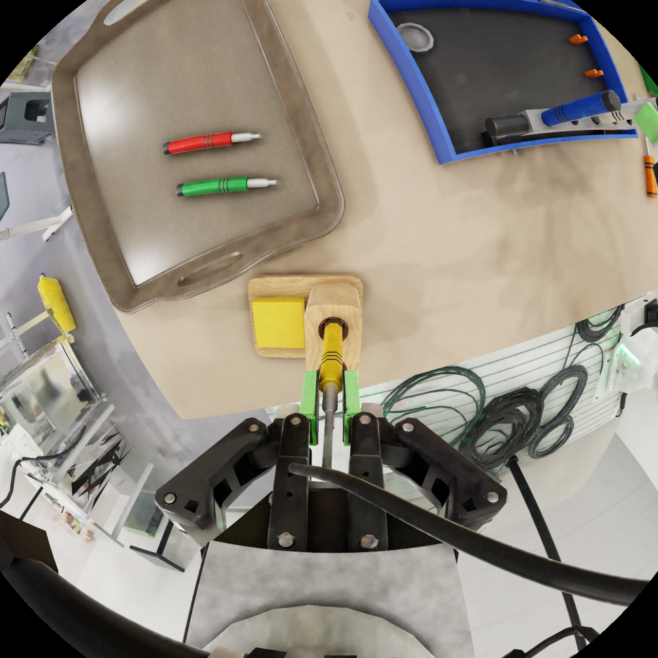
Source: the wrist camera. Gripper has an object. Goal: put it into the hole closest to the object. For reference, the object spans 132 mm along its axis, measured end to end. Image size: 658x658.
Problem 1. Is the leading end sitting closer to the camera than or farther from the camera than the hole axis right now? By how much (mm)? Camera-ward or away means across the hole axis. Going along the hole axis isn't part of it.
5.3 mm closer
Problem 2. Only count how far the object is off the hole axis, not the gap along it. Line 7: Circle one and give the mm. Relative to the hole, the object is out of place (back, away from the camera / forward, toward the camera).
Forward, toward the camera, 5.3 mm
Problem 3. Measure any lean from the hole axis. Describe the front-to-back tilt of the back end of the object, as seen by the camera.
Leaning away from the camera
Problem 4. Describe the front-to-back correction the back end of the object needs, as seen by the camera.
Leaning toward the camera
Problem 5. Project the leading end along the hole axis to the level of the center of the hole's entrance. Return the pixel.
[333, 324]
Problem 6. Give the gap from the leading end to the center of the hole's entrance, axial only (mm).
2.1
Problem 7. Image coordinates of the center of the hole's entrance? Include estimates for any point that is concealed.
[333, 330]
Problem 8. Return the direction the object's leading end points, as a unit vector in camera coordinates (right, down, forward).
[0.04, -0.47, 0.88]
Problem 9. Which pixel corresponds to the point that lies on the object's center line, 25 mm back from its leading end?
[333, 342]
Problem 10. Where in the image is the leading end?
[333, 325]
